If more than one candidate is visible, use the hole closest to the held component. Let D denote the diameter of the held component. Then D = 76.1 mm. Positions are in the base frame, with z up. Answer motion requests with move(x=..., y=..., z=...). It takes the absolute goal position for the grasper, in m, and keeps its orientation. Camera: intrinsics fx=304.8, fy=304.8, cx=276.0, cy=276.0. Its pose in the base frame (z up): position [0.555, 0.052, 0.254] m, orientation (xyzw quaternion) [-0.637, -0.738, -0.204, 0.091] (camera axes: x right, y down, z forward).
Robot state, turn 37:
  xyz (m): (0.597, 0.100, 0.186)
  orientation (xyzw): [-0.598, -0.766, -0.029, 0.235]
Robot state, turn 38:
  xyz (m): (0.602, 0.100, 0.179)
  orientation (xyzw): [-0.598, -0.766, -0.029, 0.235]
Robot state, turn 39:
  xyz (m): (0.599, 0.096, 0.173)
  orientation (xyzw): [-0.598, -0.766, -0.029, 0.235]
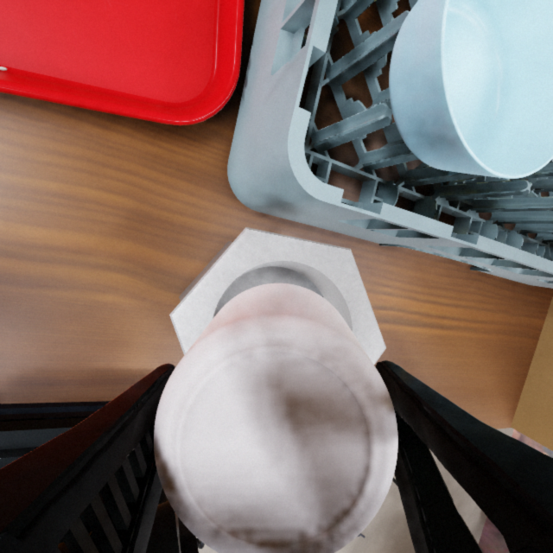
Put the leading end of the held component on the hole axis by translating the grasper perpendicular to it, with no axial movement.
move(x=0.587, y=0.101, z=0.172)
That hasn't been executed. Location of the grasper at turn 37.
(0.597, 0.100, 0.186)
